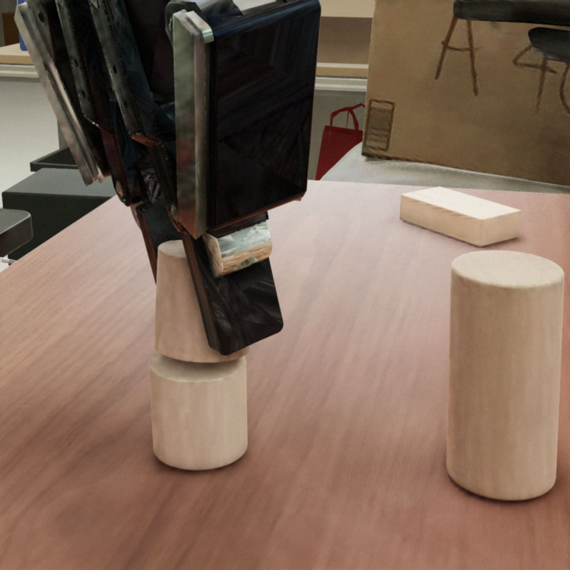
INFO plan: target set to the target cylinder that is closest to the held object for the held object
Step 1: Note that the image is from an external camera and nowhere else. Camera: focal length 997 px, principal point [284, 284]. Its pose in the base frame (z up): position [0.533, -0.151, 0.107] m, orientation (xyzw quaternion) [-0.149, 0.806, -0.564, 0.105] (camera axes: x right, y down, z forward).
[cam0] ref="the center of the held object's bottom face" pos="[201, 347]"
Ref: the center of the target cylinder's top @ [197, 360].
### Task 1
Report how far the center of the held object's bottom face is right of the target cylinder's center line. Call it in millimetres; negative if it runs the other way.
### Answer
1
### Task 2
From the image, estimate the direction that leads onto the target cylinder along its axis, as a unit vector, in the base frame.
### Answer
[0.00, 0.00, -1.00]
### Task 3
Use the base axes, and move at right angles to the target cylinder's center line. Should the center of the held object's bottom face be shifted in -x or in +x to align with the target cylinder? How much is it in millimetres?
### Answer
1 mm +x
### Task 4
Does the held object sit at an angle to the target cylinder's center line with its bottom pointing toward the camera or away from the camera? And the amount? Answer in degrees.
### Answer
5° toward
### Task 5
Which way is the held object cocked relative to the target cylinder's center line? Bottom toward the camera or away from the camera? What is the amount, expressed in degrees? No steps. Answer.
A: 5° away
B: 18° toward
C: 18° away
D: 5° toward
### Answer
D
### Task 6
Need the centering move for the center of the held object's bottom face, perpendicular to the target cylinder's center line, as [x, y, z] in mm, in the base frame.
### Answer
[0.9, 1.3, 0.0]
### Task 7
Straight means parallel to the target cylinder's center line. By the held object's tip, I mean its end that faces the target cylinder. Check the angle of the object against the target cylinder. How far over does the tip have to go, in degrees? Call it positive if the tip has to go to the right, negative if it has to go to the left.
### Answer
+4°
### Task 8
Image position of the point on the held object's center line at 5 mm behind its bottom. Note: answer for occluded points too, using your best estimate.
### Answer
[202, 330]
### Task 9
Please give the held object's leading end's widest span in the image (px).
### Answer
96
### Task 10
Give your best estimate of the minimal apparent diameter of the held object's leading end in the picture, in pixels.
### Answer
30
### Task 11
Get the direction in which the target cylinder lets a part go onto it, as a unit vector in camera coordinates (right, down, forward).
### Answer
[0.00, 0.94, 0.34]
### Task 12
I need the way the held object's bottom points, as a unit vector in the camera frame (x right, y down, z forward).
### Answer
[-0.06, 0.97, 0.25]
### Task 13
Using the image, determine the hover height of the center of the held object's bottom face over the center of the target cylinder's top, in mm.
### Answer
4
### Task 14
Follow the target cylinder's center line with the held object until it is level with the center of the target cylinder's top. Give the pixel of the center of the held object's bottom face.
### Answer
[202, 358]
